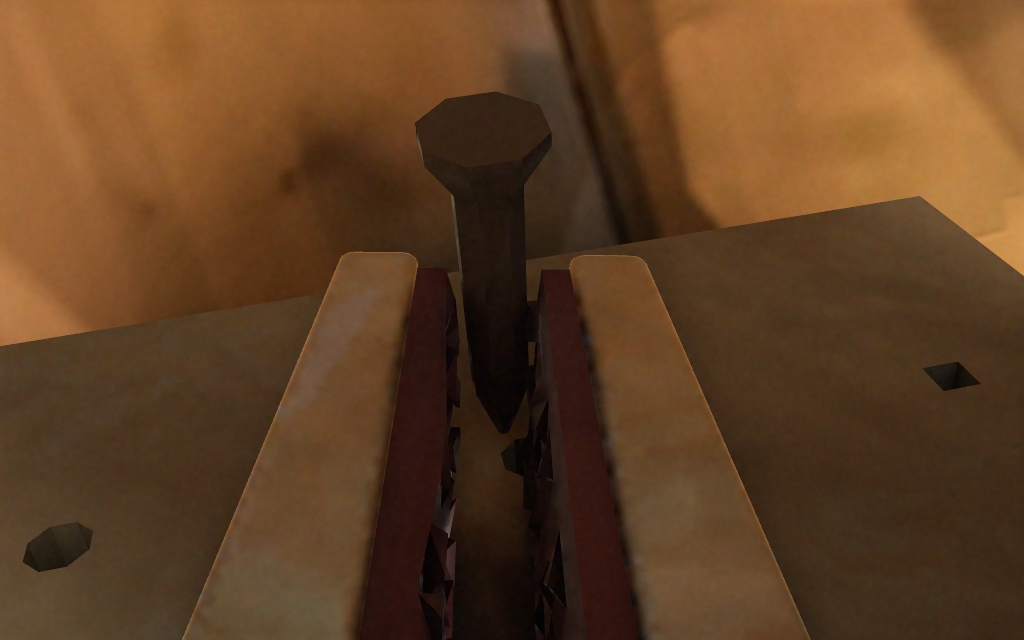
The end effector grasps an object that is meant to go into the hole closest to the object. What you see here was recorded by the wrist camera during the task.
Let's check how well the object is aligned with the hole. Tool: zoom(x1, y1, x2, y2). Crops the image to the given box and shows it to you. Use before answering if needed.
zoom(390, 10, 970, 590)
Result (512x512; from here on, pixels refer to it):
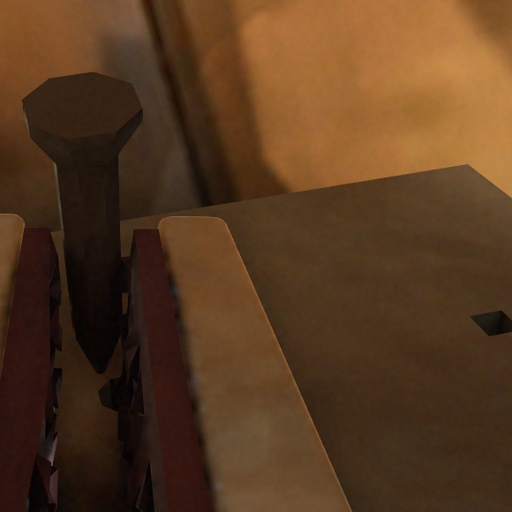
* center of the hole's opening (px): (125, 393)
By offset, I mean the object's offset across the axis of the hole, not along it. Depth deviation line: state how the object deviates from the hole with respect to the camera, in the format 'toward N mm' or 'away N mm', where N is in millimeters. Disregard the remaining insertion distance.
toward 1 mm
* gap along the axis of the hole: 4 mm
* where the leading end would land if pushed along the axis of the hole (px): (103, 400)
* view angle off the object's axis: 41°
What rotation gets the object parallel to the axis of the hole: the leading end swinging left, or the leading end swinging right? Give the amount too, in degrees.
1° right
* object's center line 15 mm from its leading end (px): (91, 243)
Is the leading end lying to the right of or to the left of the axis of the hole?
left
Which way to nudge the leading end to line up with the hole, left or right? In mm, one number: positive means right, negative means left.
2
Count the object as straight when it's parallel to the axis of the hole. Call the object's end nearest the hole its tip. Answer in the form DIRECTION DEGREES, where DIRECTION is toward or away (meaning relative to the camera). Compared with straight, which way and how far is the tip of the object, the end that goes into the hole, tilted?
away 10
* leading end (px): (100, 370)
